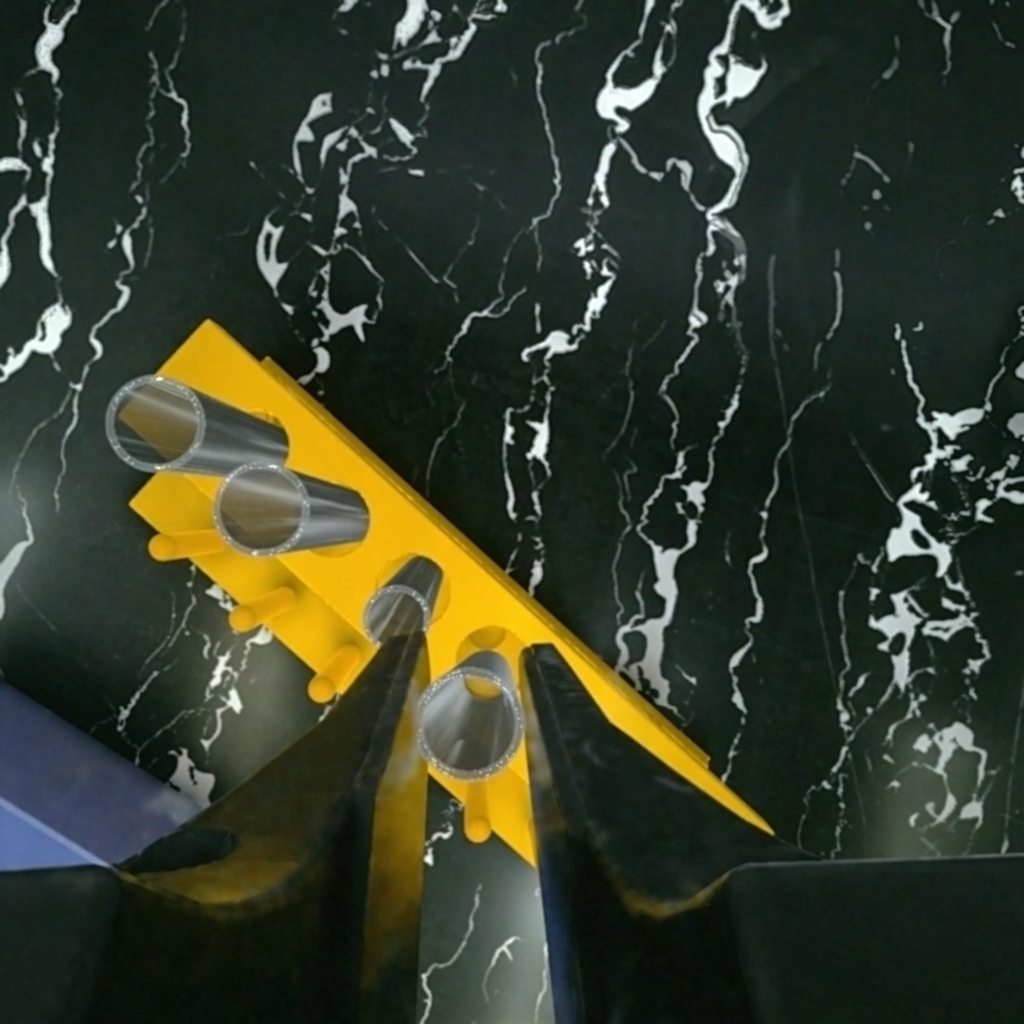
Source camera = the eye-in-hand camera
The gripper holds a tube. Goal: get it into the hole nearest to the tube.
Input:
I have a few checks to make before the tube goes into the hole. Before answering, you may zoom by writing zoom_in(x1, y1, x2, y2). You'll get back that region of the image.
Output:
zoom_in(420, 580, 570, 730)
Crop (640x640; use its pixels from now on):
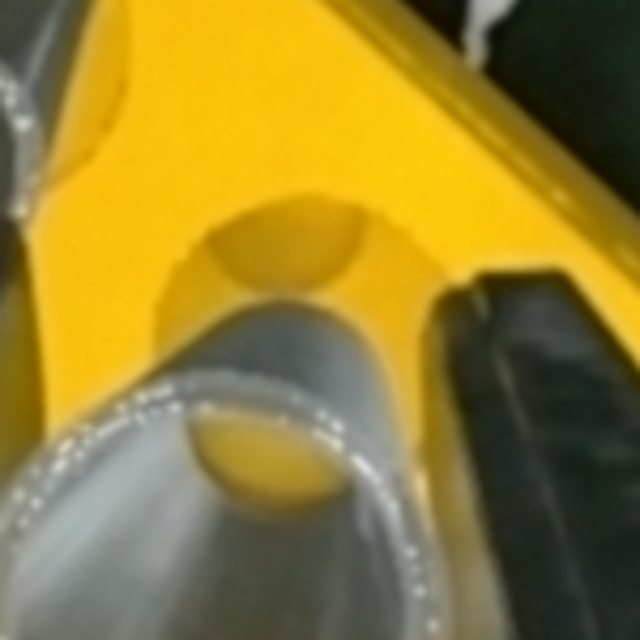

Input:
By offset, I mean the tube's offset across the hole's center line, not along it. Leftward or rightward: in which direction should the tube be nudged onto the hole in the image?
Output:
Rightward

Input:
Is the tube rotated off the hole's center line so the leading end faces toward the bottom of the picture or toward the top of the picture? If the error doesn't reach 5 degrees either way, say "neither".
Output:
down

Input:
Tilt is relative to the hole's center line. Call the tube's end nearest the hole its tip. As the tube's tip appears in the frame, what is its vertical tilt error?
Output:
Tip tilted down

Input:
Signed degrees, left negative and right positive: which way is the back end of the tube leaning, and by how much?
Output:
-2°

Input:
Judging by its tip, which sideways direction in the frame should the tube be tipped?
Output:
Left

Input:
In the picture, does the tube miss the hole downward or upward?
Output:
It misses downward in the picture.

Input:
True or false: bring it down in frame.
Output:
False
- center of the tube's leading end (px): (284, 406)
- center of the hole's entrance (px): (308, 356)
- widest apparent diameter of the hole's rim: 318 px
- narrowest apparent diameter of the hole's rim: 311 px
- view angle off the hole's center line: 9 degrees

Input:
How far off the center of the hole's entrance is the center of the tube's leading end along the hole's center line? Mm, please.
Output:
Hard to tell from nearly end-on: roughly 0 to 13 mm. A side view would help.
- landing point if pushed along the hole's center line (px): (283, 401)
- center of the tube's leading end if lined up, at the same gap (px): (308, 360)
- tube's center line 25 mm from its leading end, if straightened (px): (292, 476)
